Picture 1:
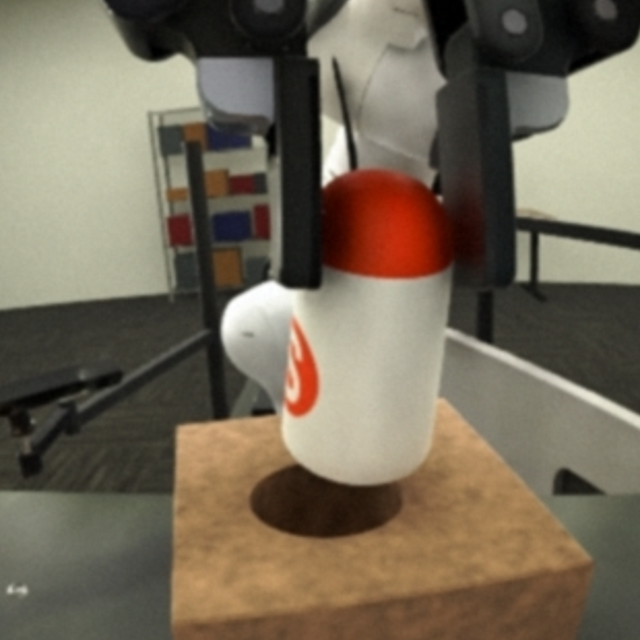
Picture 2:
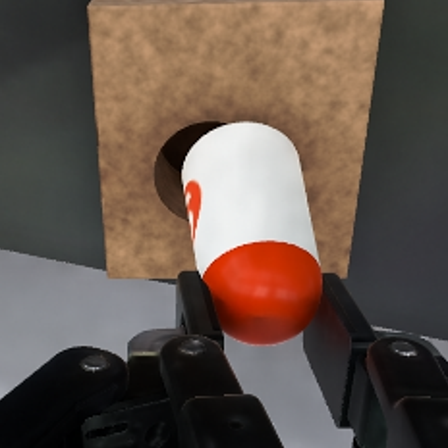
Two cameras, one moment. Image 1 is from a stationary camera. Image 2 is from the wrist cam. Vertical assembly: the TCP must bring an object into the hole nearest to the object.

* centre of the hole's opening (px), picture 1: x=326, y=495
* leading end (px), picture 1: x=355, y=440
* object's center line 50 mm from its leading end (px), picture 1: x=378, y=228
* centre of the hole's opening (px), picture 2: x=209, y=175
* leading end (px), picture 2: x=239, y=166
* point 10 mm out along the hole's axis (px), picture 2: x=210, y=188
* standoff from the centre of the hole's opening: 9 mm
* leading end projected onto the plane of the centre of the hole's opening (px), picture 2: x=237, y=154
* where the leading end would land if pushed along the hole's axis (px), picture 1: x=356, y=477
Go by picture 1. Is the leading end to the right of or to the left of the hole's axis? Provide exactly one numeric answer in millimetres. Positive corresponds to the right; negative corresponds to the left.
7
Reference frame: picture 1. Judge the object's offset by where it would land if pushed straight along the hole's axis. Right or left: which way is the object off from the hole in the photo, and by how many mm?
Right, 7 mm
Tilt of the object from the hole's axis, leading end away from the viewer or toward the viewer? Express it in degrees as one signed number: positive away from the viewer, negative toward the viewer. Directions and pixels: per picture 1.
14
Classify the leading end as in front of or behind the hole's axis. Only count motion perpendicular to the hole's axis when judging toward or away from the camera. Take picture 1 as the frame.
behind
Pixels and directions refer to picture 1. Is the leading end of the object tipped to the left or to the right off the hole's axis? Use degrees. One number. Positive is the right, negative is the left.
-6
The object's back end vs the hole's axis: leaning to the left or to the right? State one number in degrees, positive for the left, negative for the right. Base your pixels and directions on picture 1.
-6
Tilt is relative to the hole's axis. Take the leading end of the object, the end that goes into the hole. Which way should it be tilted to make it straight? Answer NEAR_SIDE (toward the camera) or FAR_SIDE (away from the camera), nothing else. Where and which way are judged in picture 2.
FAR_SIDE
